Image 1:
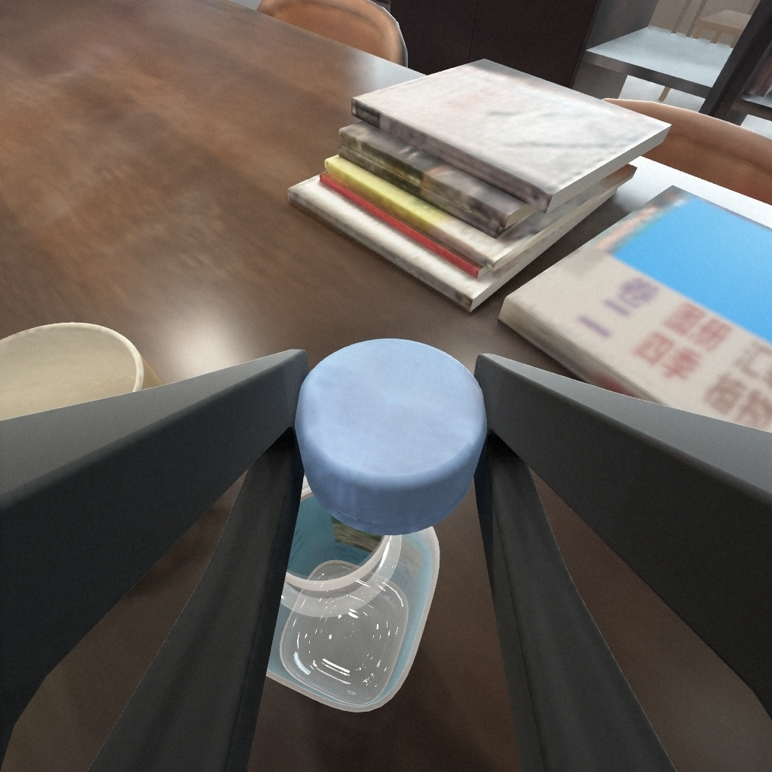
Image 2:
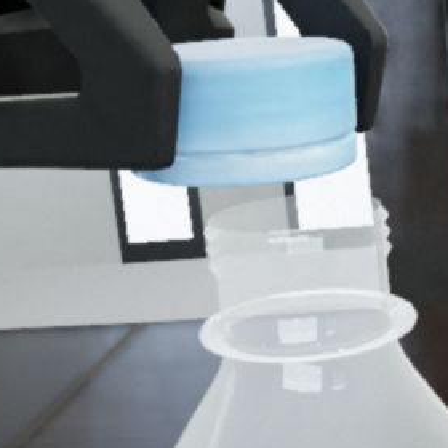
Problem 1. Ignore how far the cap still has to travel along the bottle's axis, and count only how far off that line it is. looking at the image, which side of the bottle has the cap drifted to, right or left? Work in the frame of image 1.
right
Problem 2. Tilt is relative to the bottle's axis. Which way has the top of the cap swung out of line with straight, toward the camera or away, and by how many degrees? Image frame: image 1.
Away from the camera, 4°
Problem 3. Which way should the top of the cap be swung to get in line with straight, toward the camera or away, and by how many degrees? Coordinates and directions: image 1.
Toward the camera, 4°
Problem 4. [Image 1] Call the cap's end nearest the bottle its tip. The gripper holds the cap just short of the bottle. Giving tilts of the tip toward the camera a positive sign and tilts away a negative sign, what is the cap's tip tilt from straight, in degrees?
+4°
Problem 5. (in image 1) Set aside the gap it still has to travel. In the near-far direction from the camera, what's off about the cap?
It's too far from the camera.
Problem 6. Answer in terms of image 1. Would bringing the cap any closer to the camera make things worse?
No
